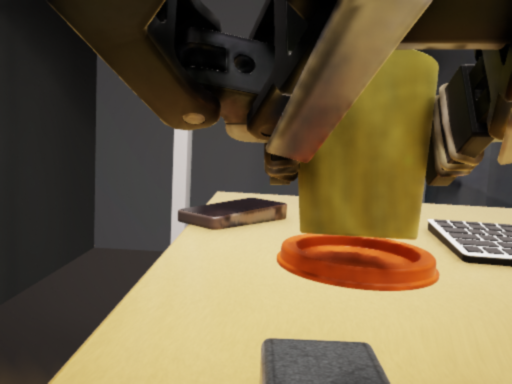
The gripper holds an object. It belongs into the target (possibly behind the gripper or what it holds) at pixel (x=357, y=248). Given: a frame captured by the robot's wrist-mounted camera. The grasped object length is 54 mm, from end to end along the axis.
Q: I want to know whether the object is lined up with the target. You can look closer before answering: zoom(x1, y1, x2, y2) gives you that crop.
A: zoom(180, 70, 460, 350)
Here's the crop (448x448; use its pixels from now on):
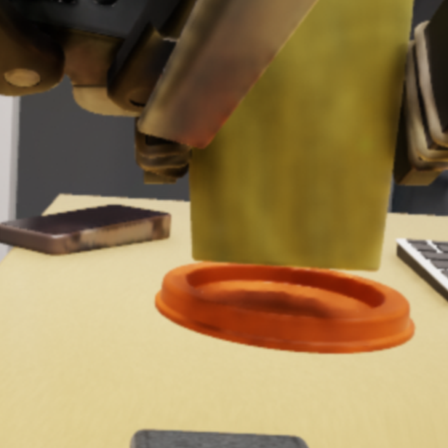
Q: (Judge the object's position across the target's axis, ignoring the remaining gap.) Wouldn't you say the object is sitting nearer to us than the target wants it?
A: Yes
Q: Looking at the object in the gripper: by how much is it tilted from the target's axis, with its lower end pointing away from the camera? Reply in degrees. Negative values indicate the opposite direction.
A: -11
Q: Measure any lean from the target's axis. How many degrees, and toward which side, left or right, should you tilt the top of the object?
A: 2 degrees, right
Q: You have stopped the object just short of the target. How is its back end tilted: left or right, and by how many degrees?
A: Left, 2°
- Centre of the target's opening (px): [283, 285]
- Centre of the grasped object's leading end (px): [283, 266]
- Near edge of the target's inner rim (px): [281, 309]
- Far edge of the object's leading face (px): [284, 266]
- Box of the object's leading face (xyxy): [191, 261, 380, 272]
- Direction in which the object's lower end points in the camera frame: [-0.06, 1.00, -0.08]
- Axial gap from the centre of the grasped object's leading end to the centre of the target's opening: 5.2 mm
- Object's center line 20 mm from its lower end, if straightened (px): [291, 165]
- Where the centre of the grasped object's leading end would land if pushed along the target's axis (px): [281, 292]
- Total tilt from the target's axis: 12 deg
